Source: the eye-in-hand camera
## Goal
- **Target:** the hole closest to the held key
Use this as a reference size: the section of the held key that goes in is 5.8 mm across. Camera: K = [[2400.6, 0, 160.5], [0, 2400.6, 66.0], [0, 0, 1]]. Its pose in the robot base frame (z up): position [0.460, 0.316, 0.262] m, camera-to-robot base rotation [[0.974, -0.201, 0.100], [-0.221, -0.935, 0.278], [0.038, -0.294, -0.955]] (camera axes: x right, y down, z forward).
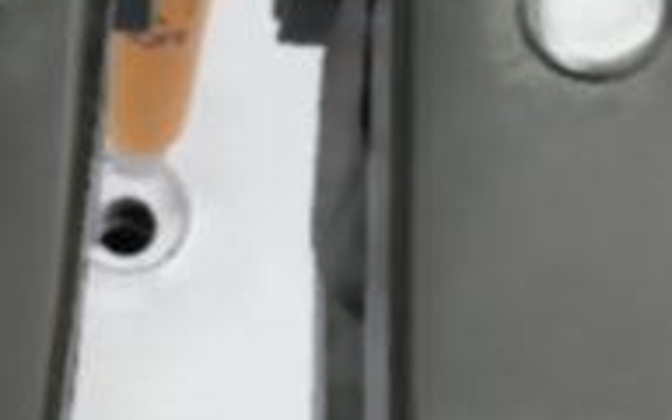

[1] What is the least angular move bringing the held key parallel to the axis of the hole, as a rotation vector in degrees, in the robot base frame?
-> [5, -2, 0]

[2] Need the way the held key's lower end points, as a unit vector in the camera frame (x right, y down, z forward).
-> [-0.06, 0.38, 0.92]

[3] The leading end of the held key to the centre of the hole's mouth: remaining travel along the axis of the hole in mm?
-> Unclear from nearly end-on: roughly 27 to 53 mm. A look from the side would settle it.

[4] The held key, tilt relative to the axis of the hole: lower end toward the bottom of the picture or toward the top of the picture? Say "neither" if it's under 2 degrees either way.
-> down

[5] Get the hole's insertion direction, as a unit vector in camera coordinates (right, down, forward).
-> [-0.04, 0.29, 0.96]

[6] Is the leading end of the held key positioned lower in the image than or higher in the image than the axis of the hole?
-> lower

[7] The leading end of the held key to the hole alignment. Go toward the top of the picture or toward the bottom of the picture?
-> up

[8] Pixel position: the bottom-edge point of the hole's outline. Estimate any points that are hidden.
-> (127, 268)

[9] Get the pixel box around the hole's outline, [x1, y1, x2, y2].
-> [70, 156, 184, 268]

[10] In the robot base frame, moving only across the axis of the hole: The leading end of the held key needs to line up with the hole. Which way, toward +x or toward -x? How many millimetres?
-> 1.2 mm +x

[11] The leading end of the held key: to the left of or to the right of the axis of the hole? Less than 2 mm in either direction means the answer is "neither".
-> neither

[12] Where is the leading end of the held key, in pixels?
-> (135, 158)

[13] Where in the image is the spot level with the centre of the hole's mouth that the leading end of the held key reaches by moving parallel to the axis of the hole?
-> (125, 254)

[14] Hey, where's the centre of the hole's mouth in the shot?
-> (127, 212)

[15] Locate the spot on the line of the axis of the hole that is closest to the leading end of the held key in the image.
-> (138, 108)

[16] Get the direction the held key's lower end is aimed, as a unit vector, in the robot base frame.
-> [-0.04, -0.08, -1.00]
